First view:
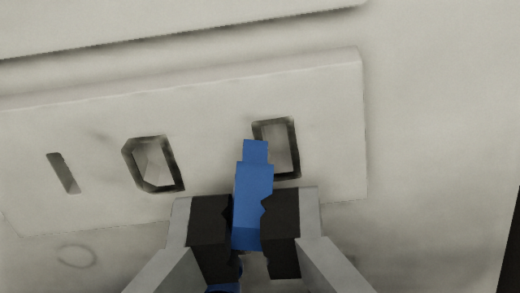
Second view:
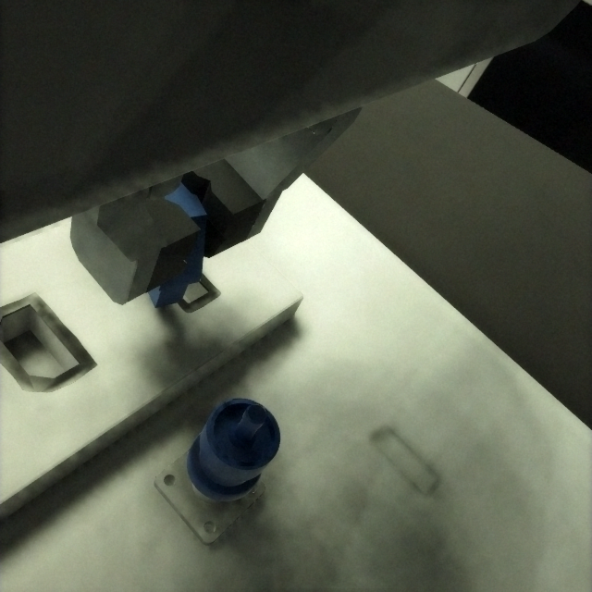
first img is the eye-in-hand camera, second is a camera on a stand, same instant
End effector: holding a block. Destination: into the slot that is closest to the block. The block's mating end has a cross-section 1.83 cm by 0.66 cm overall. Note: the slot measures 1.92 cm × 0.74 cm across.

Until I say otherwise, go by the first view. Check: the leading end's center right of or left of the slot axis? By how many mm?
left, 7.3 mm
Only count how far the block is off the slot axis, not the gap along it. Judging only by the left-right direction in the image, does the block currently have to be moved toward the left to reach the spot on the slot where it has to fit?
No
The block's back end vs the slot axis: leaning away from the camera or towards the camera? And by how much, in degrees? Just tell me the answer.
away, 4°
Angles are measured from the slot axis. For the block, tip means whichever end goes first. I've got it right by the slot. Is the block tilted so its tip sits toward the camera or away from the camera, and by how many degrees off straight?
Tip toward the camera, 4°
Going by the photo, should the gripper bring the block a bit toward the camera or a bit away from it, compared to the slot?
A bit toward the camera, 1.1 mm.
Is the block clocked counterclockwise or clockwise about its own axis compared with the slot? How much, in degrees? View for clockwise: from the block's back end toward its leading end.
clockwise, 16°
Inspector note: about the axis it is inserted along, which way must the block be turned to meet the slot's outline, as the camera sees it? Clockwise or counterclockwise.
counterclockwise
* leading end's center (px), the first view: (252,162)
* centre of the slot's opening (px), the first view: (277,150)
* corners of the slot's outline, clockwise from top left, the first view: (259,126), (285,122), (294,173), (269,176)
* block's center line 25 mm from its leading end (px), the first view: (249,235)
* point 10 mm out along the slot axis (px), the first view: (278,174)
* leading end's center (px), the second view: (153,273)
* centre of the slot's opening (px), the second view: (174,271)
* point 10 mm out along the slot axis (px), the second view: (182,244)
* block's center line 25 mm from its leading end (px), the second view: (175,202)
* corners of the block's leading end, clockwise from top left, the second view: (126,245), (152,240), (181,301), (154,308)
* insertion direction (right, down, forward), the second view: [-0.34, 0.60, 0.72]
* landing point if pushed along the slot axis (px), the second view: (151,283)
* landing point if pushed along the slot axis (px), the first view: (252,153)
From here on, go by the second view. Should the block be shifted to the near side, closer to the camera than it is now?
No
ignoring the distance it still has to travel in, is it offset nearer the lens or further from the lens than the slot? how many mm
nearer the lens, 5.7 mm
